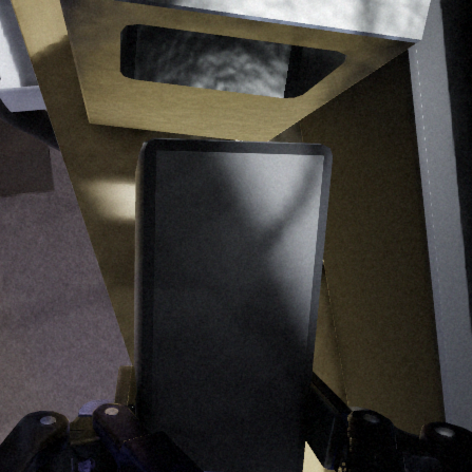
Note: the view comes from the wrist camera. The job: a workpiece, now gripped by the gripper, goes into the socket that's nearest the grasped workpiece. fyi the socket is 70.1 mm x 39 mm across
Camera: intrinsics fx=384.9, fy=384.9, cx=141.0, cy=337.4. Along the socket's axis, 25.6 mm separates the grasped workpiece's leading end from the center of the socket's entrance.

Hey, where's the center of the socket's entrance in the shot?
(223, 67)
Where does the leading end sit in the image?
(227, 151)
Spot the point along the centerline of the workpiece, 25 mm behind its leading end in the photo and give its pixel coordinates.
(223, 223)
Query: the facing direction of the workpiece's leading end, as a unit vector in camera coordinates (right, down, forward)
[0.01, -0.98, -0.18]
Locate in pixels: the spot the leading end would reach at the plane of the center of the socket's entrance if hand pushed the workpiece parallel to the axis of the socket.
(237, 70)
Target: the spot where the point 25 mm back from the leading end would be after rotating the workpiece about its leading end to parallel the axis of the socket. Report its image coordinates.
(217, 223)
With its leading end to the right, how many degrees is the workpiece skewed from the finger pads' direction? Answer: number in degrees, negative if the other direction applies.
-1
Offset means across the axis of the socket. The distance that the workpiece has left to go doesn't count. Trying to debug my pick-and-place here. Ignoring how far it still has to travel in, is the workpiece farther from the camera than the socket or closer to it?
Farther
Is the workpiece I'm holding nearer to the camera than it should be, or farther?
It's farther than it should be.
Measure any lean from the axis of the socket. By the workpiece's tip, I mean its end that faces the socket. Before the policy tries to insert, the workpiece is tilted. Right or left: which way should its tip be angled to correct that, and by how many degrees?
Right, 5 degrees
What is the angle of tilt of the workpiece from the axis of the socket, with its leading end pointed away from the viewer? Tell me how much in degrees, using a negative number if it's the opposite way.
3
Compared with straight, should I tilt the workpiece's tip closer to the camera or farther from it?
Closer to the camera.
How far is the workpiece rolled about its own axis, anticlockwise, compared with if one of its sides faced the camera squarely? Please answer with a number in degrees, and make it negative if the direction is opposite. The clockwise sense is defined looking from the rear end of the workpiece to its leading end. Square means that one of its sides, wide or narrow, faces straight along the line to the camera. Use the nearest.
-15
